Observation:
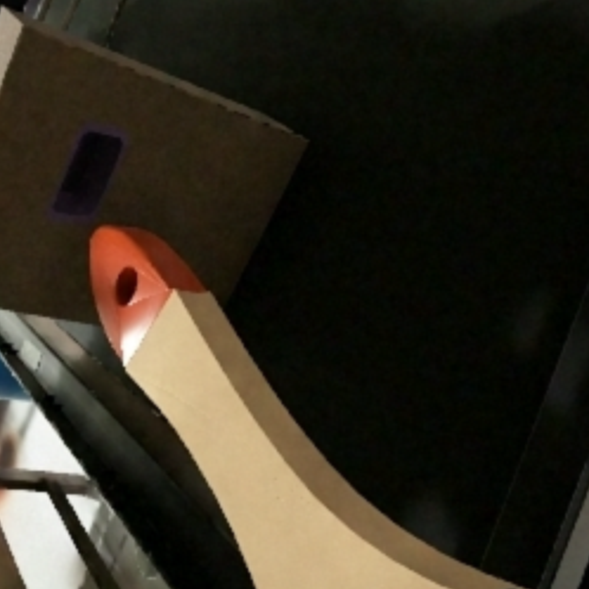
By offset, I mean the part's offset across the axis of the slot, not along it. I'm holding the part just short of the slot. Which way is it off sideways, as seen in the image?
Left.
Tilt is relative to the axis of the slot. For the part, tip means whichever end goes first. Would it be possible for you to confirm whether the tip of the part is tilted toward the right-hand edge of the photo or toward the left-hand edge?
It is tilted toward the left-hand edge.
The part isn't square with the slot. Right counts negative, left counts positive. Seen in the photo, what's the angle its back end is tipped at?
-3°
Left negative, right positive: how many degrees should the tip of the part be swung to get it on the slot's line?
3°
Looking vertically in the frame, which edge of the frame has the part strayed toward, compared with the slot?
The bottom edge
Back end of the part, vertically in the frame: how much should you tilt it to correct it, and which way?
9°, up
